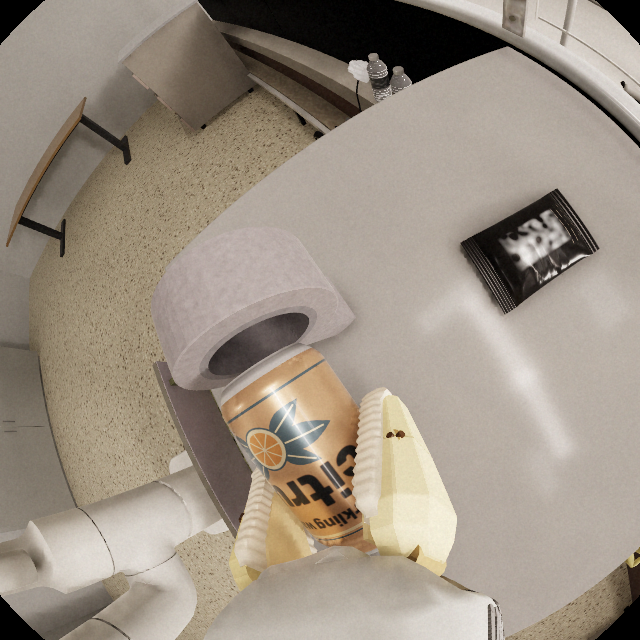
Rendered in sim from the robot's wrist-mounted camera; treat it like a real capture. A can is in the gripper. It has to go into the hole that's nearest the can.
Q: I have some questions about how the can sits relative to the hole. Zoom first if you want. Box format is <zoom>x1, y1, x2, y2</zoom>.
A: <zoom>120, 210, 480, 570</zoom>
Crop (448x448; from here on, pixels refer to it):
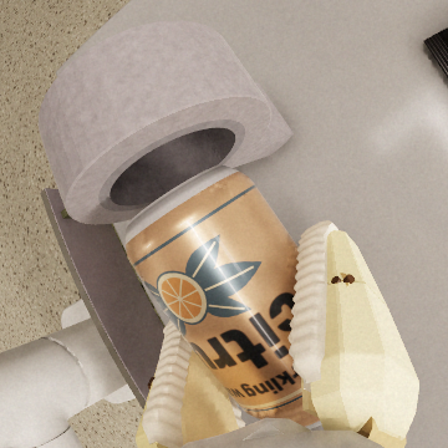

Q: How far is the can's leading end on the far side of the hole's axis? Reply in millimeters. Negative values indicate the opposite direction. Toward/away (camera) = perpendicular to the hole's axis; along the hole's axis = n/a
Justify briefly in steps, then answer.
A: Leading end at (174, 196), hole at (174, 170)
Gap along the axis ≈ 12.6 mm
Pushed straight in, it lands at (162, 173)
Its miss has a component of 3.3 px closer to the camera
Scale that way ≈ 0.73 px/mm
Offset = 3.3 / 0.73 = 4.5 mm
=> -4.5

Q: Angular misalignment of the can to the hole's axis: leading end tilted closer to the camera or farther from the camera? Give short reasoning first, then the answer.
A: If it were straight, the can would be seen about 74° from end-on
It's seen about 83° from end-on
Its back end leans 83 - 74 = 9° farther from the camera, so its leading end points closer to the camera
=> Closer

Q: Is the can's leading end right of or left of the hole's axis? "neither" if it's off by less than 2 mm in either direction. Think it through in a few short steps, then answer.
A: Leading end at (174, 196), hole at (174, 170)
Gap along the axis ≈ 12.6 mm
Pushed straight in, it lands at (162, 173)
Its miss has a component of 12.0 px left
Scale that way ≈ 2.14 px/mm
Offset = 12.0 / 2.14 = 5.6 mm
=> Left

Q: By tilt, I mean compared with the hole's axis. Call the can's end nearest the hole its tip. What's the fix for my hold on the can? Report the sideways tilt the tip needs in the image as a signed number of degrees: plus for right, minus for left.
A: 5°

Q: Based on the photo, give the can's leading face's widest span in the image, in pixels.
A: 119 px

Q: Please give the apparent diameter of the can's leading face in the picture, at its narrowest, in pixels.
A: 15 px

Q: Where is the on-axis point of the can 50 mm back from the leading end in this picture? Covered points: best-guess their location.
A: (238, 289)

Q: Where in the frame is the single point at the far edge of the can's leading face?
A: (177, 202)

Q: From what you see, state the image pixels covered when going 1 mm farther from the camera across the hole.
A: 0.7

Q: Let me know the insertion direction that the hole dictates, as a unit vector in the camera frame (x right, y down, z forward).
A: [-0.51, -0.80, 0.31]

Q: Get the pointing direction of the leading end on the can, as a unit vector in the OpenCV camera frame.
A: [-0.57, -0.81, 0.14]

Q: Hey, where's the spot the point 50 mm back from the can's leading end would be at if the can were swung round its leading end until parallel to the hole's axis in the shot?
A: (230, 295)
